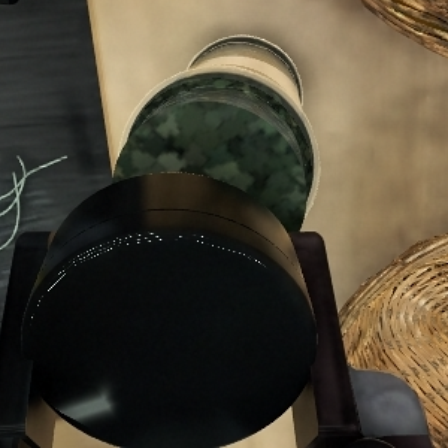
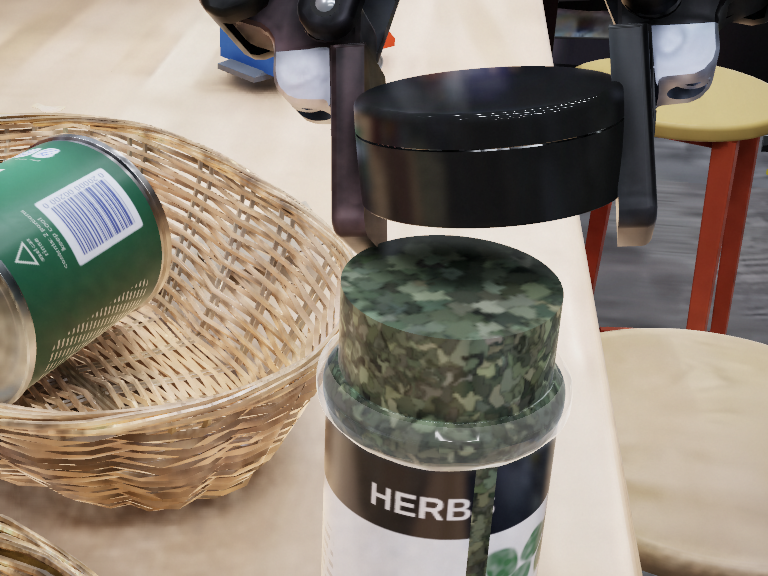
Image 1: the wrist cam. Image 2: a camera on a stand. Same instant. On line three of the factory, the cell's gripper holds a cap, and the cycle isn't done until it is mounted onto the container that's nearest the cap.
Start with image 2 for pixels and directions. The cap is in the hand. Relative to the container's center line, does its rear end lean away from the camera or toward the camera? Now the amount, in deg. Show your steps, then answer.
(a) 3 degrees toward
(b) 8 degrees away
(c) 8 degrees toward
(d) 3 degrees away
If it were straight, the cap would be seen about 67° from end-on
It's seen about 75° from end-on
Its rear end leans 75 - 67 = 8° away from the camera, so its leading end points toward the camera
Final answer: b
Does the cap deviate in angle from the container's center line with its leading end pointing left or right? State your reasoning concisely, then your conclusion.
Leading end at x=492, y=191
10 mm back along its center line: x=489, y=139
If it were straight, that would be at x=497, y=141
The difference has a component of 7.6 px left
At about 5.39 px/mm, that's 7.6 / 5.39 = 1.4 mm
Its rear end leans asin(1.4 / 10) = 8° that way, so its leading end points right
Final answer: Right
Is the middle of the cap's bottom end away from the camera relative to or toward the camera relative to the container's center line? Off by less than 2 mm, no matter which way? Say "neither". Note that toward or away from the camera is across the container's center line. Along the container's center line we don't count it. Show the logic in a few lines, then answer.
Image 2: leading end at x=492, y=191, container at x=451, y=283
Image 1: leading end at x=172, y=284, container at x=207, y=198
Let g be the gap along the axis, d the offset away from image 2's camera, and s the offset to the right in image 2
s ≈ 6.0 mm
In image 2 it looks 18.0 mm out along the axis: 0.89 g + 0.46 d - 0.01 s = 18.0
In image 1 it looks 18.4 mm out along the axis: 0.37 g + 0.87 d + 0.32 s = 18.4
Solving: g = 13.5 mm, d = 13.2 mm
Final answer: Away
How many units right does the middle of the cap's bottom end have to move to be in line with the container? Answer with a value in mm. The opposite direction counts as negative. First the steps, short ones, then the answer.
Leading end at x=492, y=191, container at x=451, y=283
Gap along the axis ≈ 13.5 mm
Pushed straight on, it lands at x=486, y=254
Its miss has a component of 31.6 px right
Scale that way ≈ 5.27 px/mm
Offset = 31.6 / 5.27 = 6.0 mm
Final answer: -6.0
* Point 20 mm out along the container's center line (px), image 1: x=193, y=238
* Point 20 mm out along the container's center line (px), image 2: x=460, y=183
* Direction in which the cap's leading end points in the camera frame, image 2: [0.08, 0.94, 0.33]
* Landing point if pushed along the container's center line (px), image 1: x=183, y=254
